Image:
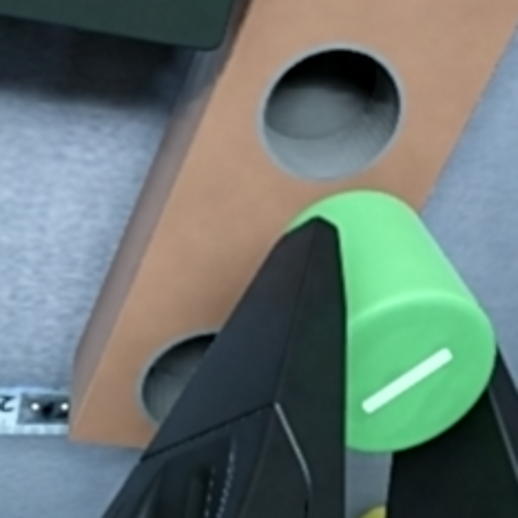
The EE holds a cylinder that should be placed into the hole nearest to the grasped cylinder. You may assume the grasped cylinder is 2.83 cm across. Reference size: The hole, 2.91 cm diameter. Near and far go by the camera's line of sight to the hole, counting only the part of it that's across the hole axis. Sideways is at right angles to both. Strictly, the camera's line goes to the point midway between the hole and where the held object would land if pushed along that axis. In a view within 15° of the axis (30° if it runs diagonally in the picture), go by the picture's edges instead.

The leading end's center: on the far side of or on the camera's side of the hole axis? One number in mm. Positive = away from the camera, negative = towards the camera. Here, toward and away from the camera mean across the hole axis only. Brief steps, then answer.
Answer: Leading end at (347, 259), hole at (333, 115)
Gap along the axis ≈ 30.3 mm
Pushed straight in, it lands at (308, 172)
Its miss has a component of 39.2 px away from the camera
Scale that way ≈ 4.13 px/mm
Offset = 39.2 / 4.13 = 9.5 mm
Answer: 9.5
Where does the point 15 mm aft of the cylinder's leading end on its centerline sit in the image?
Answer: (375, 316)
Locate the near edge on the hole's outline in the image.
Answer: (304, 57)
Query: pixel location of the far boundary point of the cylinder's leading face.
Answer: (376, 313)
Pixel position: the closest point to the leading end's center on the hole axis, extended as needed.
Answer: (378, 191)
